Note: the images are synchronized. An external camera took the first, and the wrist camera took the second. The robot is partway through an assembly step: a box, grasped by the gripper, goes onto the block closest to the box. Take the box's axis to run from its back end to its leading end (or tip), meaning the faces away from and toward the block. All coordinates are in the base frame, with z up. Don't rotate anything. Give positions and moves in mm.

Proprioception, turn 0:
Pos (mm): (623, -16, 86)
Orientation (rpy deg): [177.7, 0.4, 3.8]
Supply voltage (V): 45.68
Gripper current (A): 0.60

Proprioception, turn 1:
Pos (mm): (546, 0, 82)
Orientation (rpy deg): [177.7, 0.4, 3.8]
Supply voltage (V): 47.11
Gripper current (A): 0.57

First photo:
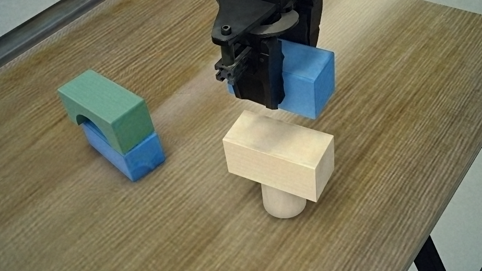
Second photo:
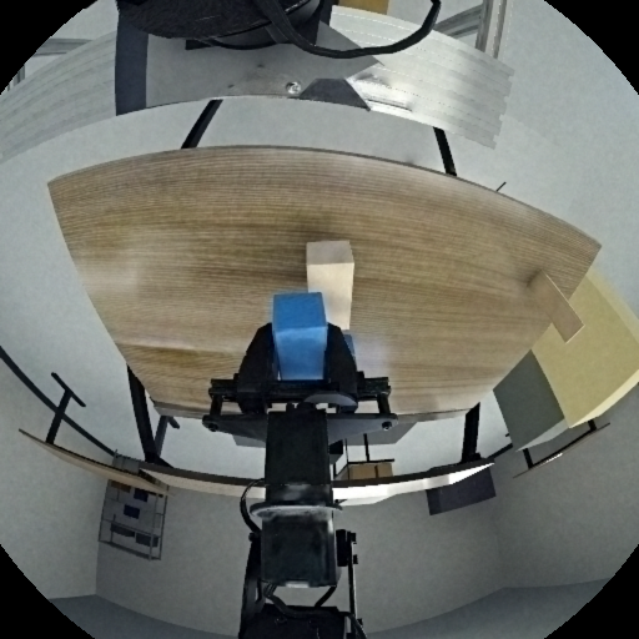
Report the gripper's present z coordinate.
82 mm
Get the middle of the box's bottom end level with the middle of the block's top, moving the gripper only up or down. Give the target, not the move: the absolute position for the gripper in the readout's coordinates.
(546, 0, 66)
